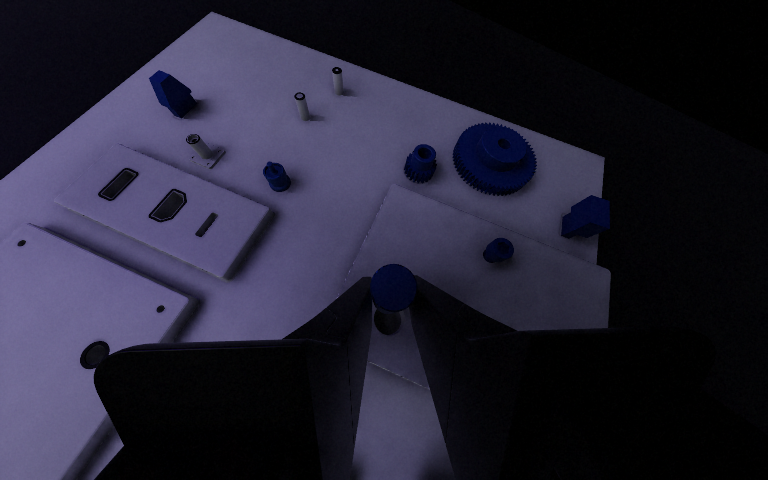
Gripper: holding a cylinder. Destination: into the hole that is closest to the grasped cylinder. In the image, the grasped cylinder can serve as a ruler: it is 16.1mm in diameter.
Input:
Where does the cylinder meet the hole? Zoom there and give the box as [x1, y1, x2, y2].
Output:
[340, 250, 450, 360]
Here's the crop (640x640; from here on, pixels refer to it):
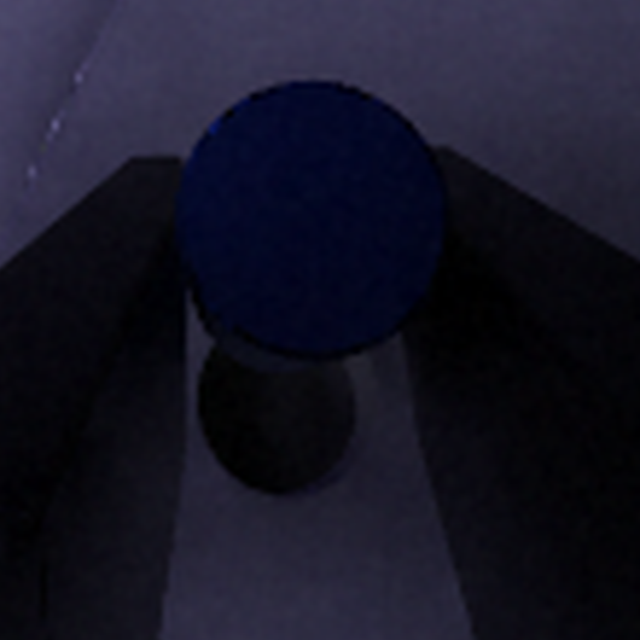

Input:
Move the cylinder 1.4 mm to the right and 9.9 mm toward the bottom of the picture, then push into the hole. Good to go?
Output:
No. Tilt the cylinder's back end 3 deg to the right and 3 deg toward the top of the picture, pivoting on its leading end. Then make that move, and push it straight in.

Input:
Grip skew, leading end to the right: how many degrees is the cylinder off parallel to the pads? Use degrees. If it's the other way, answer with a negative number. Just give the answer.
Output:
0
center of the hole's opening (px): (288, 398)
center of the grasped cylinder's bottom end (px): (279, 280)
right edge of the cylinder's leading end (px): (367, 281)
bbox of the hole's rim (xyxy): [198, 306, 378, 495]
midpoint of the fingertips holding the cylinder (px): (269, 218)
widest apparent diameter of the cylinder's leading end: 181 px
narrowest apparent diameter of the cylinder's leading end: 175 px
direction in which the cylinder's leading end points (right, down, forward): [-0.02, 0.31, 0.95]

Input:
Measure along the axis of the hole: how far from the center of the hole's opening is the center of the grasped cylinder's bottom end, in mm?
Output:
Hard to tell from nearly end-on: roughly 0 to 15 mm. A side view would settle it.
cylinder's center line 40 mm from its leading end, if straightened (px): (339, 203)
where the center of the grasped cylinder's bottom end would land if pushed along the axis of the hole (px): (273, 289)
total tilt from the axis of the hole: 4 deg
